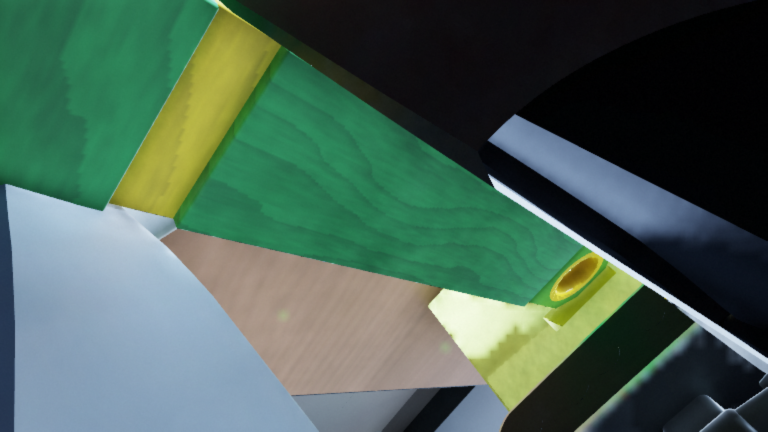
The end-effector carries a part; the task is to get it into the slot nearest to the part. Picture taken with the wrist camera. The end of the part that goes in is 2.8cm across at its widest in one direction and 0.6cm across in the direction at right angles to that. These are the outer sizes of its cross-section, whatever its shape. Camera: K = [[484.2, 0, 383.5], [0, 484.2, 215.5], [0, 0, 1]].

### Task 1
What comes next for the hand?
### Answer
Swing the part's back end 3° right and 4° up in the image, pivoting on its leading end. Move the part 0.0040 m left and 0.0055 m down in the image. Then slide it straight in.

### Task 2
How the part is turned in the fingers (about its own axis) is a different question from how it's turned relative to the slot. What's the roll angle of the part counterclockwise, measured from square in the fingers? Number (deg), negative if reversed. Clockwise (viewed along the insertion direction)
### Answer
-1
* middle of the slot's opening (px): (578, 295)
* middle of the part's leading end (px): (584, 276)
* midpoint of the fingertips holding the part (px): (96, 61)
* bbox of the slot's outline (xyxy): [543, 259, 616, 332]
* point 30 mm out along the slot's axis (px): (547, 276)
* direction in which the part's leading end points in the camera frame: [0.64, 0.23, 0.73]
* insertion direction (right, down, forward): [0.61, 0.31, 0.73]
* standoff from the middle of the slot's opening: 0.0034 m
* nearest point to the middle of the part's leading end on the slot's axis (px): (575, 293)
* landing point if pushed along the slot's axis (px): (587, 278)
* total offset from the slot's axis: 0.0068 m
